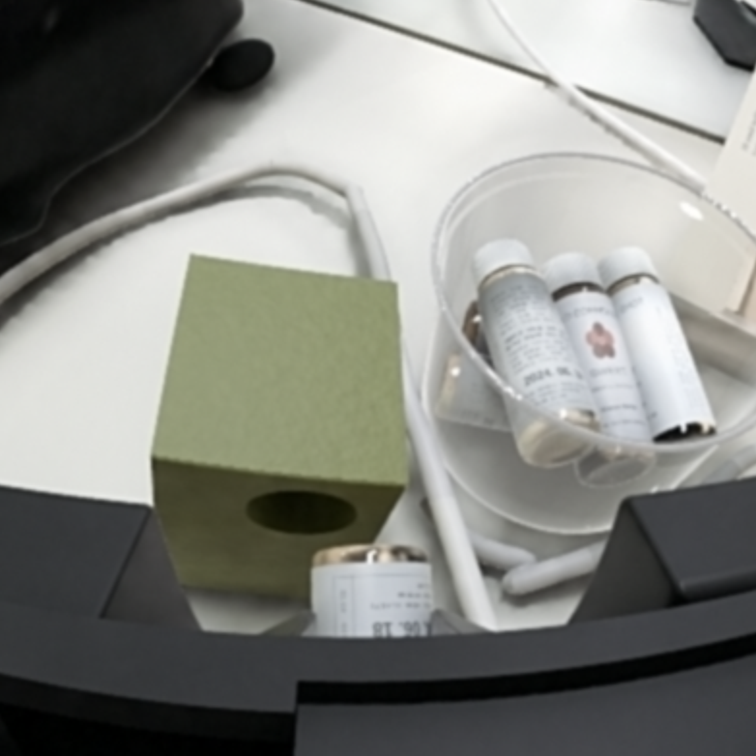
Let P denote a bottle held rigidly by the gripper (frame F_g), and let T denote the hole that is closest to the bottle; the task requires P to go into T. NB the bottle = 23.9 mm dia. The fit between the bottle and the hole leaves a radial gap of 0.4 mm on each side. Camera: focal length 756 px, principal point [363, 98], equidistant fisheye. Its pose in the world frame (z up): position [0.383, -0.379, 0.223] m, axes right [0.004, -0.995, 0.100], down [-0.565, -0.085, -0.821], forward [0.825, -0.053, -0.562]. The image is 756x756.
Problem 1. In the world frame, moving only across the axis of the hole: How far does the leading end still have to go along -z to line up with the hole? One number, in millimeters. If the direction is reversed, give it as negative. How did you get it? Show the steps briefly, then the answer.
Move right ≈ -14.6 mm, along [0.02, -1.00, 0.07]
Move farther from the camera ≈ 6.1 mm, along [0.00, -0.07, -1.00]
z: -14.6 × 0.07 + 6.1 × -1.0 = -7.1 mm
Answer: 7.1
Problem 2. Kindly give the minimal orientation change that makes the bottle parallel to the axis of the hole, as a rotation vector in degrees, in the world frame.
[0, 13, -2]
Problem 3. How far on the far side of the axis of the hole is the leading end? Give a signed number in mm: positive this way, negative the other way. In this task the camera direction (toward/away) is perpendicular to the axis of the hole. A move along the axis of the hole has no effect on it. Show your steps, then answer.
Leading end at [370, 551], hole at [301, 514]
Gap along the axis ≈ 11.3 mm
Pushed straight in, it lands at [369, 503]
Its miss has a component of 11.2 px closer to the camera
Scale that way ≈ 1.84 px/mm
Offset = 11.2 / 1.84 = 6.1 mm
Answer: -6.1
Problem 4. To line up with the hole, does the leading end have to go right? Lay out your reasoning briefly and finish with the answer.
Leading end at [370, 551], hole at [301, 514]
Gap along the axis ≈ 11.3 mm
Pushed straight in, it lands at [369, 503]
Its miss has a component of 68.3 px right
Scale that way ≈ 4.67 px/mm
Offset = 68.3 / 4.67 = 14.6 mm
Answer: no
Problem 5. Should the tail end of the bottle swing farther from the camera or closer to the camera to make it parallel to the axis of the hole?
closer
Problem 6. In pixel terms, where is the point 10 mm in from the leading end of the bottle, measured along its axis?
[372, 597]
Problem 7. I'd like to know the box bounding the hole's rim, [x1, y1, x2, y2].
[244, 490, 357, 534]
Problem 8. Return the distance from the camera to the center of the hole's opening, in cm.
17.3 cm
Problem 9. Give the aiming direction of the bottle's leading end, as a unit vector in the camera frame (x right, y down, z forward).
[-0.03, -0.74, 0.67]
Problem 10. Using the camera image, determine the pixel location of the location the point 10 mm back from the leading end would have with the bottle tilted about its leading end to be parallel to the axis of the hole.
[371, 595]
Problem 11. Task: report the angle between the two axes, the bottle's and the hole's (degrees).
13
